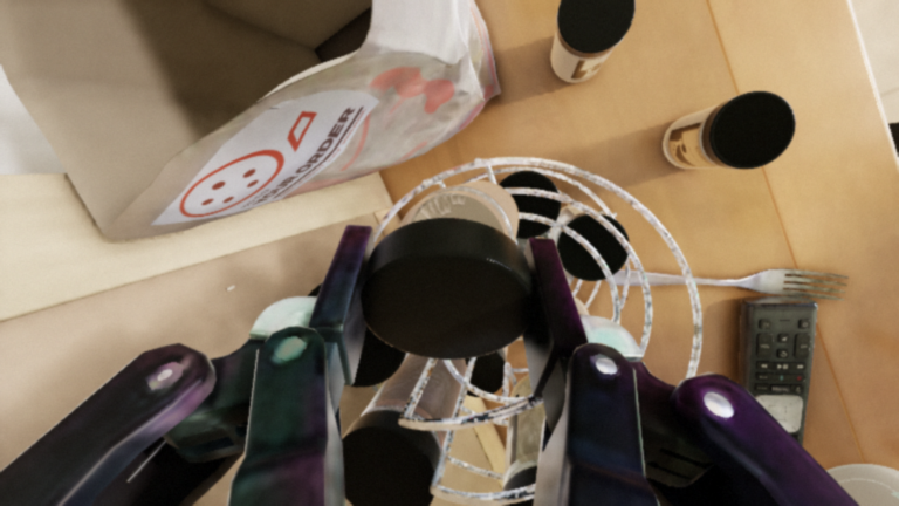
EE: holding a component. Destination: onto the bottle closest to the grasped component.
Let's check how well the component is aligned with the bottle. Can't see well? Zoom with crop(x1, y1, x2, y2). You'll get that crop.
crop(260, 140, 560, 440)
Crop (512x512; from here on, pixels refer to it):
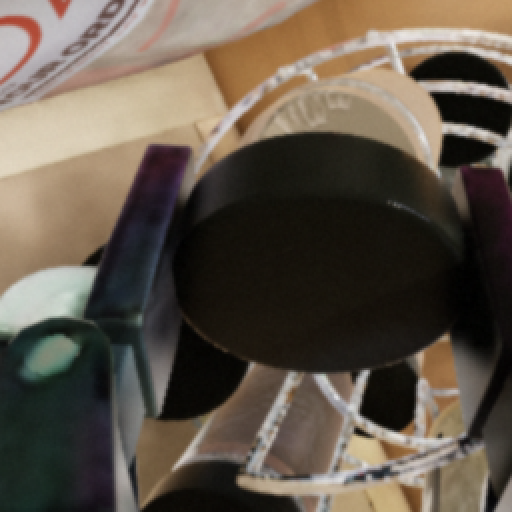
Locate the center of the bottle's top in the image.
(335, 177)
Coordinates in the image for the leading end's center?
(321, 237)
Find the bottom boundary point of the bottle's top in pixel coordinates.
(334, 257)
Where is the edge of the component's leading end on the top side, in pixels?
(318, 130)
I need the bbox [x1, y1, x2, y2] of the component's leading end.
[183, 130, 460, 317]
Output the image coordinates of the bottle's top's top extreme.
(335, 91)
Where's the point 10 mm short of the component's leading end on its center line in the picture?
(319, 286)
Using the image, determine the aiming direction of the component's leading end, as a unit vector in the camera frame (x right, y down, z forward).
[0.02, -0.70, 0.72]
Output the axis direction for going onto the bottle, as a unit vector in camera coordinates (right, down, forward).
[0.20, -0.21, 0.96]
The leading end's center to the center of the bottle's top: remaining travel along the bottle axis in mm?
Unclear when looking along the axis: about 31 to 46 mm. A look from the side would help.
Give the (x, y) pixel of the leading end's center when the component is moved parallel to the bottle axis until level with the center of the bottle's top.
(355, 191)
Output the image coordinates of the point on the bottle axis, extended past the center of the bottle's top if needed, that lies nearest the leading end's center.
(294, 218)
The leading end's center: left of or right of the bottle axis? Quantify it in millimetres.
Right, 5 mm
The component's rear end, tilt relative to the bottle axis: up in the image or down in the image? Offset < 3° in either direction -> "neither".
Down
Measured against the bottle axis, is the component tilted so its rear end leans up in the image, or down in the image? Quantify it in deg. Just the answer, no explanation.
Down, 32.1°
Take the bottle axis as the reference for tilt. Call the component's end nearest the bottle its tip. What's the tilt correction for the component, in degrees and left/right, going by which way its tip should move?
8.3° right
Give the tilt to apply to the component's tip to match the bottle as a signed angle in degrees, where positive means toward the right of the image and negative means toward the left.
+8.3°
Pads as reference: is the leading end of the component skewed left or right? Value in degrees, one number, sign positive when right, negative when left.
-0.4
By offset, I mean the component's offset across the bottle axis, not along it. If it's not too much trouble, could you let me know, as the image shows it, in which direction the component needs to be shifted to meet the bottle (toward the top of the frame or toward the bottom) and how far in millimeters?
Toward the top of the frame, 3 mm
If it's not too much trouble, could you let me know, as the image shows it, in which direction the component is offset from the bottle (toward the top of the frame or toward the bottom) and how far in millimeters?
Toward the bottom of the frame, 3 mm
